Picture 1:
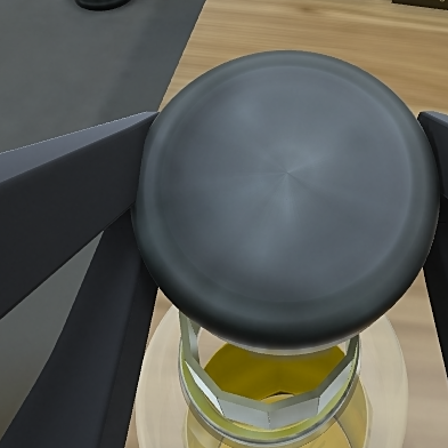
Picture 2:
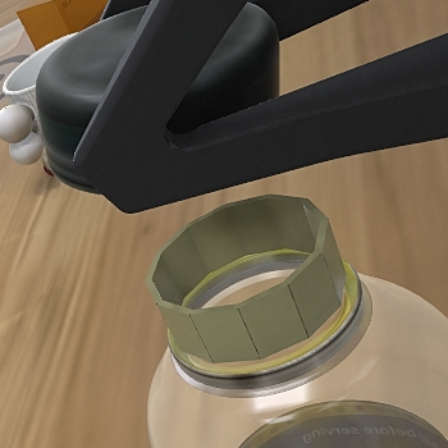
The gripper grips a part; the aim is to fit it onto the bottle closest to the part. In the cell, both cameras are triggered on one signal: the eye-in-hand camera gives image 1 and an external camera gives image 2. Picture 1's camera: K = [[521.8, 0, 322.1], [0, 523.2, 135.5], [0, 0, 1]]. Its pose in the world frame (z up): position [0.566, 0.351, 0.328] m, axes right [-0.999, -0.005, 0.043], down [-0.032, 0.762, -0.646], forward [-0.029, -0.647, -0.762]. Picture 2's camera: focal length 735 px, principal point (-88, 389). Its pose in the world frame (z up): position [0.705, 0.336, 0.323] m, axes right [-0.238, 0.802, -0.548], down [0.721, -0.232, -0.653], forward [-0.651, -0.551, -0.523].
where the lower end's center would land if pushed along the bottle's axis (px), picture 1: (289, 289)
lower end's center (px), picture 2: (157, 136)
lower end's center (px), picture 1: (288, 212)
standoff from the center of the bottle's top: 28.8 mm
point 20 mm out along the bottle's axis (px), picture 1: (268, 263)
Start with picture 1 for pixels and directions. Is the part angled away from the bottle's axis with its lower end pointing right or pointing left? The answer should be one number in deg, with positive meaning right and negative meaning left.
1
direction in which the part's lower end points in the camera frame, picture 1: [-0.05, 0.42, 0.91]
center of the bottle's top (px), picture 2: (231, 251)
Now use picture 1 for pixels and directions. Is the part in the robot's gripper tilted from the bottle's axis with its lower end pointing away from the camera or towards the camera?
away
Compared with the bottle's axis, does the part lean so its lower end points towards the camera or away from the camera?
away
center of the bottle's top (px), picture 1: (271, 310)
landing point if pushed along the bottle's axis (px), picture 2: (208, 249)
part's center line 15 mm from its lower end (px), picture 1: (287, 181)
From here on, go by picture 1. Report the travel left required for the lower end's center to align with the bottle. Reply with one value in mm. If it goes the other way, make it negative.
3.7
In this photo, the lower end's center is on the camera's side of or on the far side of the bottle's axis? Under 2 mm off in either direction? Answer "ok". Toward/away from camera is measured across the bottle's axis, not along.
far side
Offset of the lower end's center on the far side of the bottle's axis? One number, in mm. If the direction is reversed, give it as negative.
4.1
